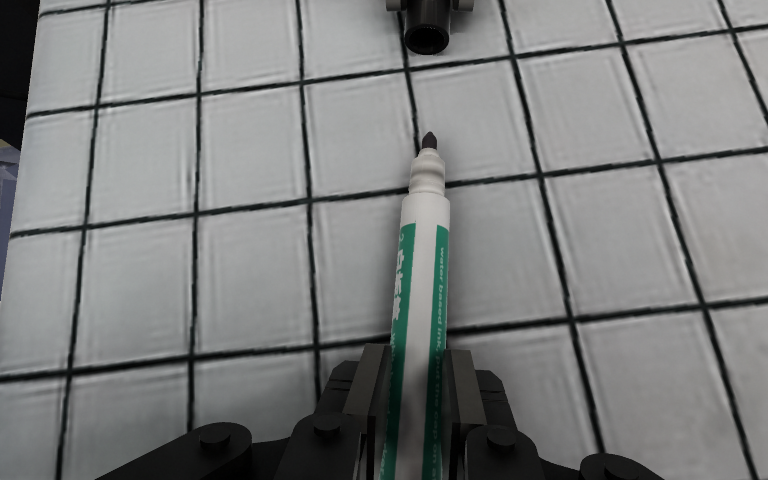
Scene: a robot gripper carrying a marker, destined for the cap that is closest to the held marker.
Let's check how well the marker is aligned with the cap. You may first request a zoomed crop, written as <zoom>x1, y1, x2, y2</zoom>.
<zoom>270, 0, 560, 290</zoom>
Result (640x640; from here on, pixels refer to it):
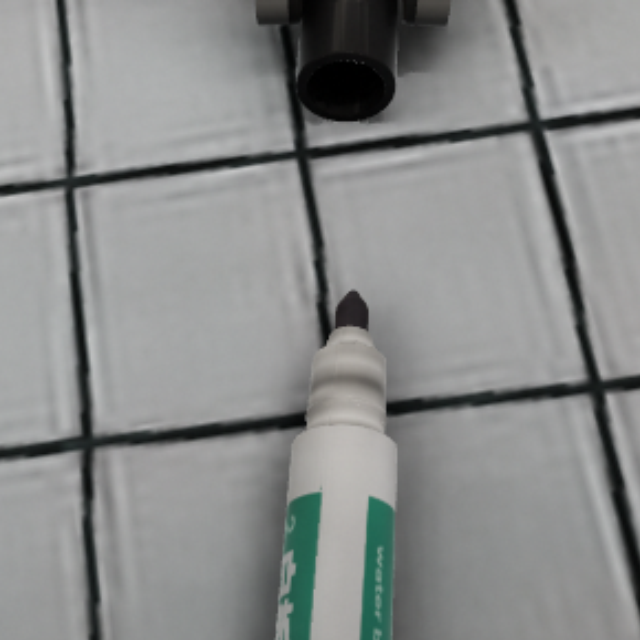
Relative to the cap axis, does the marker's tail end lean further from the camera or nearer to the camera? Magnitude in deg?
nearer, 3°
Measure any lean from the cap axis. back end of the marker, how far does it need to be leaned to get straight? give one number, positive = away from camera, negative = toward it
+3°
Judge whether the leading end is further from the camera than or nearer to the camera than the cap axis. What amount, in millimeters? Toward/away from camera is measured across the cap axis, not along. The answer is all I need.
further, 3 mm
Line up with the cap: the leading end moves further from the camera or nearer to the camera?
nearer
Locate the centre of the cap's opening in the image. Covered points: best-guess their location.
(345, 89)
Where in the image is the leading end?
(353, 291)
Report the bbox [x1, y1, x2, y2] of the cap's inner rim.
[307, 61, 384, 115]
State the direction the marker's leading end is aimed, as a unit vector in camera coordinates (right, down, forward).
[0.08, -0.93, 0.37]
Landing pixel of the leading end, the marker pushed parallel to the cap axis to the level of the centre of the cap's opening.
(362, 103)
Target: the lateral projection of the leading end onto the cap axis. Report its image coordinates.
(334, 279)
